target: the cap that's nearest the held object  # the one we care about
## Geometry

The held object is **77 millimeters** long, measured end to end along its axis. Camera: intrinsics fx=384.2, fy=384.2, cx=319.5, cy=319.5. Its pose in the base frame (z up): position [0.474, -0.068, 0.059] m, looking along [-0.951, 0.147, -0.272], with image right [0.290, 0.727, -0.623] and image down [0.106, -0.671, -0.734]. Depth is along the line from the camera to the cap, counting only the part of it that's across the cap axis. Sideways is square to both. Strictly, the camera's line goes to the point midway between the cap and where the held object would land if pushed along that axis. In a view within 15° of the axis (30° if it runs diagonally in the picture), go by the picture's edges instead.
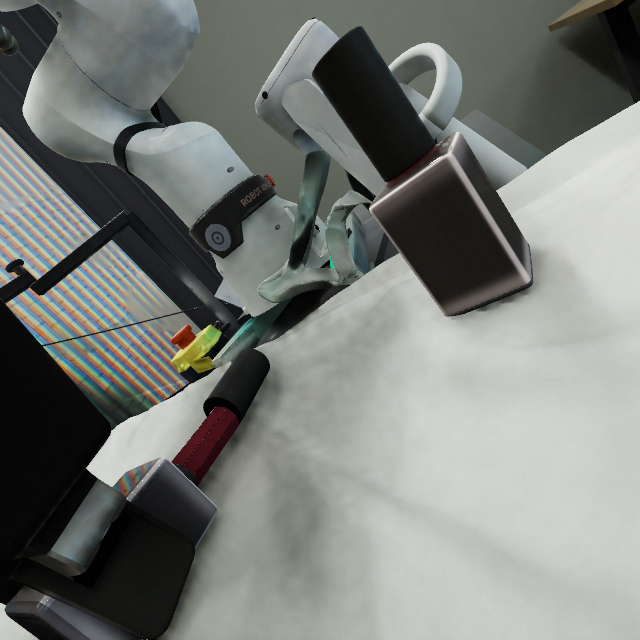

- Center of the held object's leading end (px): (225, 418)
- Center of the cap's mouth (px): (222, 413)
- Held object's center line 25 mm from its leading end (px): (187, 468)
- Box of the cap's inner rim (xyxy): [205, 399, 238, 426]
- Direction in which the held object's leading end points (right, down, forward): [0.33, -0.50, 0.80]
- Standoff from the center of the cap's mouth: 2 mm
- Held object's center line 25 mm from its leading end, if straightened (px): (194, 469)
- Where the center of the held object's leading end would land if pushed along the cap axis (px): (226, 415)

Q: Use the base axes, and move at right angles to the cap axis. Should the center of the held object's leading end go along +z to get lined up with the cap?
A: Yes

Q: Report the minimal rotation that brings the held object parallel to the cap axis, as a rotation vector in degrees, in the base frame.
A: [2, 2, 6]

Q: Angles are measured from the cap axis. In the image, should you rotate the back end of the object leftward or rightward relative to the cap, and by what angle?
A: Rightward, 4.8°

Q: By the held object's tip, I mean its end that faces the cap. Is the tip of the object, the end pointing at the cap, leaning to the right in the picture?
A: Yes

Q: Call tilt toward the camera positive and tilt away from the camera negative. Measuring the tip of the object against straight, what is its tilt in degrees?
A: +4.1°

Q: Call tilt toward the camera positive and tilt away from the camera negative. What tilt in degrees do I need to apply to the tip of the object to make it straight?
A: -4.1°

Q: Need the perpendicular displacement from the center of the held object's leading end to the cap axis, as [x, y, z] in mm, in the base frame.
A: [-0.6, -0.8, 1.9]

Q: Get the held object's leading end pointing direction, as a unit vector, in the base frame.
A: [-0.72, 0.69, -0.05]
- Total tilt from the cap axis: 6.3°
